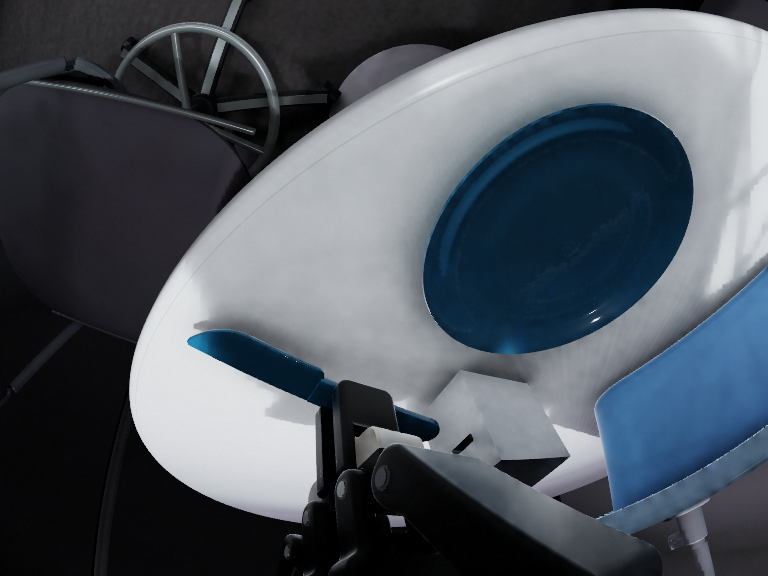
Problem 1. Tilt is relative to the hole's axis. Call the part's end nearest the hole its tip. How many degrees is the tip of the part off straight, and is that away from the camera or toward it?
3°, toward the camera
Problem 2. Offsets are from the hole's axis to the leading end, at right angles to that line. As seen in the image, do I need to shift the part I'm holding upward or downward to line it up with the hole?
downward
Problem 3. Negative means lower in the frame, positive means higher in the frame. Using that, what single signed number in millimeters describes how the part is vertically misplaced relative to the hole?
+4.2 mm
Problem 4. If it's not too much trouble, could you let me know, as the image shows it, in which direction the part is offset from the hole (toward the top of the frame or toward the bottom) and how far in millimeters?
Toward the top of the frame, 4.2 mm
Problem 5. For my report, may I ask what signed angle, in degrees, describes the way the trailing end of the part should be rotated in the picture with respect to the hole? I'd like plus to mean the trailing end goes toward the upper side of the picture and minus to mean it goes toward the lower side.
-11°
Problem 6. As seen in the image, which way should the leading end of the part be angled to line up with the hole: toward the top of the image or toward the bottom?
top
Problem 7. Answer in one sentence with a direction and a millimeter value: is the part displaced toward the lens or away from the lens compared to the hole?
It is displaced 6.1 mm away from the lens.
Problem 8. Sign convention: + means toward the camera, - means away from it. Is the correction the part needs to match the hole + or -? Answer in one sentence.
The correction is +.
